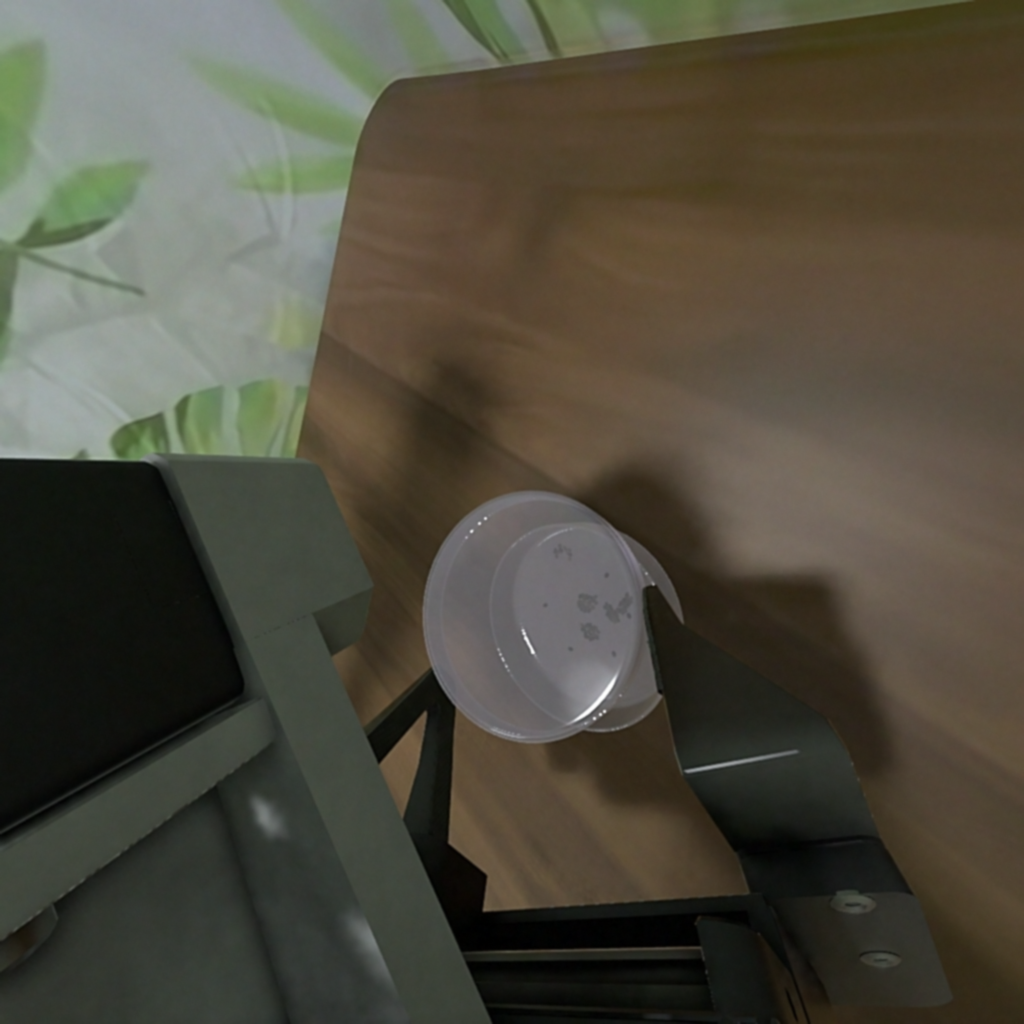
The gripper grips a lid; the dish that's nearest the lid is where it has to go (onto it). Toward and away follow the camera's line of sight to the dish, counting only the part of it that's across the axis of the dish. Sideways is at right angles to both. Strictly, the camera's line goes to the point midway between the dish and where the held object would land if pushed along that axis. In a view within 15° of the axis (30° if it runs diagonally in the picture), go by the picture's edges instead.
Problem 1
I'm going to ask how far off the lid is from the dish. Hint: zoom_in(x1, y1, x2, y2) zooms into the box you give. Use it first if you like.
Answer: zoom_in(390, 440, 860, 910)
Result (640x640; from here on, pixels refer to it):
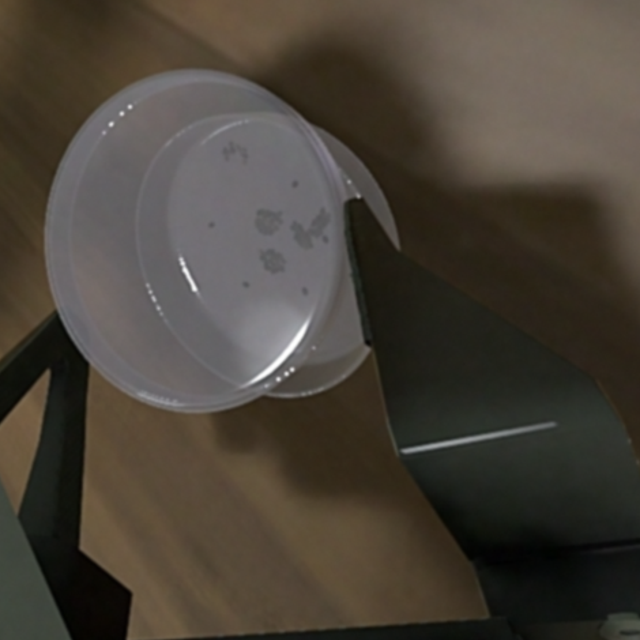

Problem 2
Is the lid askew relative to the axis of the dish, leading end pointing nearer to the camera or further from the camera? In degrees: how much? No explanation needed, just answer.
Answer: 16 degrees further

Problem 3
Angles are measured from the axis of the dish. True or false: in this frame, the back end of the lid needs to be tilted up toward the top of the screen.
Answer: False

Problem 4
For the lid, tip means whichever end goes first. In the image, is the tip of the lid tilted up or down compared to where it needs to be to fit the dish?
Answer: down

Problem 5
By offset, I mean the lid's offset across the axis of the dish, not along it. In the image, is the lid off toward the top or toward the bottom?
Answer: Top

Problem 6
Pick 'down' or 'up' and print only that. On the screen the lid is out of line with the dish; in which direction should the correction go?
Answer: down

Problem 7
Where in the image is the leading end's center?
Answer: (190, 226)

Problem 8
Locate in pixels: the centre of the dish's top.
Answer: (239, 252)

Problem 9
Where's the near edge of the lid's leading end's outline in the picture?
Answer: (334, 162)

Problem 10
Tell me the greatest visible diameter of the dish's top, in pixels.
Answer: 299

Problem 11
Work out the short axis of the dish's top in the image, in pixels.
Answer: 233

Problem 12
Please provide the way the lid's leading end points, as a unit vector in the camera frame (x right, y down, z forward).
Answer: [0.47, 0.23, 0.85]

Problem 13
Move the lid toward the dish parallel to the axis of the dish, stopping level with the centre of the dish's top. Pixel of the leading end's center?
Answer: (221, 213)

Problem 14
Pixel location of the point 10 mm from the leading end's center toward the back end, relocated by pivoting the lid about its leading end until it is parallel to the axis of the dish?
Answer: (170, 235)

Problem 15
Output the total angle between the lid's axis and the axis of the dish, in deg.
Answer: 18
